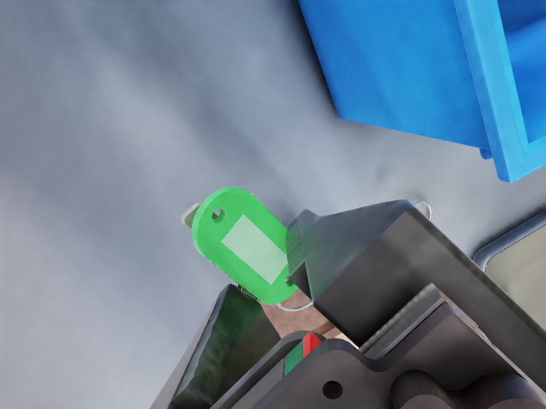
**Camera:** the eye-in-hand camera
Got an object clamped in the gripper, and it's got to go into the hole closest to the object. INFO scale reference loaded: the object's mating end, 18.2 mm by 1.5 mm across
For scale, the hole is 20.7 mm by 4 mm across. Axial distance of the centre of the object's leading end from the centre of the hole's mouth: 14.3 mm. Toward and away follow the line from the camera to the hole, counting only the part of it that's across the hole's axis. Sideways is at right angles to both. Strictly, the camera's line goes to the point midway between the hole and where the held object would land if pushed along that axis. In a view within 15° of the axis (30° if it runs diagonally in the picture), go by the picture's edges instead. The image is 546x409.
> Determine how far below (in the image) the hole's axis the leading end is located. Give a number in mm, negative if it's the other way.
-9.7
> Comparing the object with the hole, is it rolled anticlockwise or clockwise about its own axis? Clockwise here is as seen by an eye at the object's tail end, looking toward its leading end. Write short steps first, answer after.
Across its leading end, its midline runs from (303, 311) to (325, 292)
Matched to the hole, that would run from (302, 309) to (326, 294)
So it's rolled about 10° anticlockwise
Final answer: anticlockwise
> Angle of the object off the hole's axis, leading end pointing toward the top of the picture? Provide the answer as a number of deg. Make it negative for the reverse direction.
1
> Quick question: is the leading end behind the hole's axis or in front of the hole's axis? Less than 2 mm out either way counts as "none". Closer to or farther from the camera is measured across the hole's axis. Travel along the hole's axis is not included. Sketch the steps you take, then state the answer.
Leading end at (314, 302), hole at (311, 336)
Gap along the axis ≈ 14.3 mm
Pushed straight in, it lands at (332, 319)
Its miss has a component of 5.8 px toward the viewer
Scale that way ≈ 2.3 px/mm
Offset = 5.8 / 2.3 = 2.5 mm
Final answer: in front
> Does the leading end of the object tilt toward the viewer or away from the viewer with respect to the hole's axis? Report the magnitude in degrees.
1° toward
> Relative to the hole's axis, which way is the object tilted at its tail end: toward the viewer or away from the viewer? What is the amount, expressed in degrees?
1° away
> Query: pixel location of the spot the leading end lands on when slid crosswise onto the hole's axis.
(291, 320)
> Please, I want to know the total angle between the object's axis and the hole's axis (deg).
1
